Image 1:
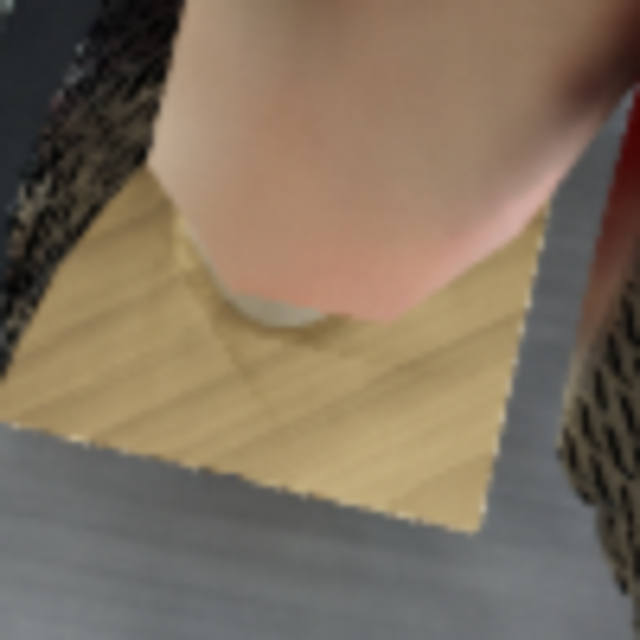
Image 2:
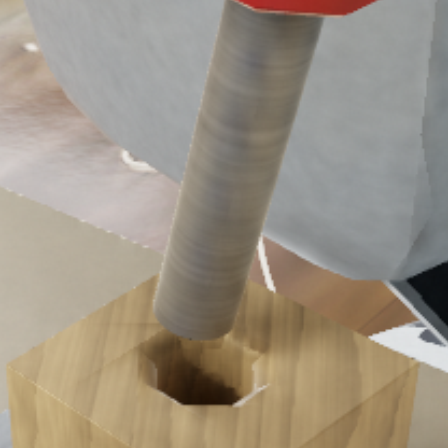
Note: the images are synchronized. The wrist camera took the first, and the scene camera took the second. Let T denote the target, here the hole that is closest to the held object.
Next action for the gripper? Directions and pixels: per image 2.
Swing the held object's back end 10° left and 4° away from the camera, pivoting on its leading end. Shift the held object 1.4 mm right and 1.4 mm towards the camera. Then push it straight in.
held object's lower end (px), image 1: [285, 252]
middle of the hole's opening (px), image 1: [287, 216]
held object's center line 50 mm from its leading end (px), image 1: [362, 80]
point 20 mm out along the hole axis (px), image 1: [323, 225]
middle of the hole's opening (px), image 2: [205, 362]
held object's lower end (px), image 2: [192, 316]
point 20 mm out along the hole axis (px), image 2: [210, 202]
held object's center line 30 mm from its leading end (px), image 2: [258, 70]
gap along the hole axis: 5.0 mm
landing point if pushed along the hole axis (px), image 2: [192, 353]
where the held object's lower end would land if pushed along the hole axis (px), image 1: [277, 249]

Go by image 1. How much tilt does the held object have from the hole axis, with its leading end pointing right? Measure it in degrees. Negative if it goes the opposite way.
1

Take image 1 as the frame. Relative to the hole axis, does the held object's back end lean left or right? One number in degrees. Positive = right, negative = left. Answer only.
-1
